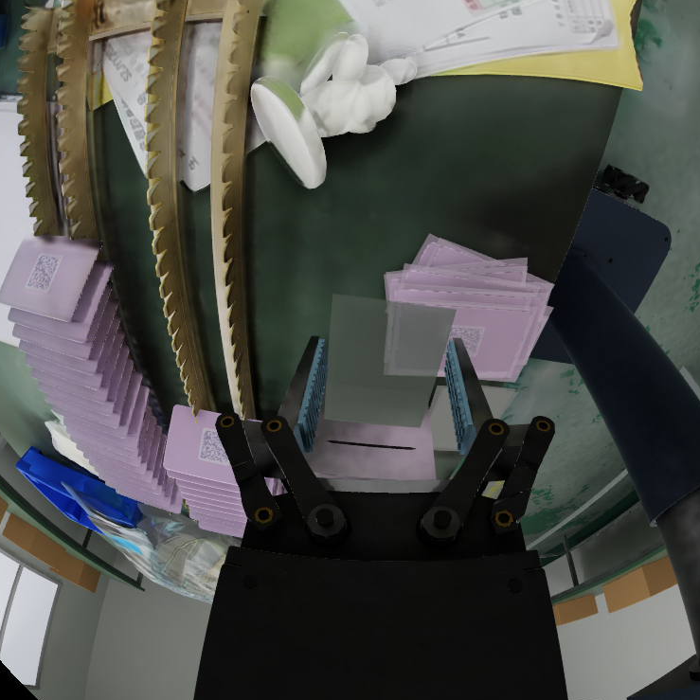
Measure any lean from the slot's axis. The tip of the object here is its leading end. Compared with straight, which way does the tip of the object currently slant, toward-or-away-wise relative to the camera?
Toward the camera
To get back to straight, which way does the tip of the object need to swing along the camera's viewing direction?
Away from the camera
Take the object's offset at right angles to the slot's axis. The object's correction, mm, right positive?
2 mm
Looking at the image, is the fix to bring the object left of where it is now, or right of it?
The fix is to bring it right.
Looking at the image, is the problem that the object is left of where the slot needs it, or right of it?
It's left of it.
